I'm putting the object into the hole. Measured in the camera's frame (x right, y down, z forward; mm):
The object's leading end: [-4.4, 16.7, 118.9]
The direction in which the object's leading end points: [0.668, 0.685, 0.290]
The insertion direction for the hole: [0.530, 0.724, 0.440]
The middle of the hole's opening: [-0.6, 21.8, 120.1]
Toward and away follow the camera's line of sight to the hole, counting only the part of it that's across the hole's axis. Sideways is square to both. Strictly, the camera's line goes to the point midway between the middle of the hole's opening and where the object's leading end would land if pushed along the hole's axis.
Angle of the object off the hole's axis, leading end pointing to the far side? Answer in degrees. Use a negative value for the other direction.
-10

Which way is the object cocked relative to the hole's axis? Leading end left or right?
right

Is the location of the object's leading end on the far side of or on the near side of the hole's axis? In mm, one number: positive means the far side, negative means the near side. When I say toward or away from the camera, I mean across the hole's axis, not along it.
2
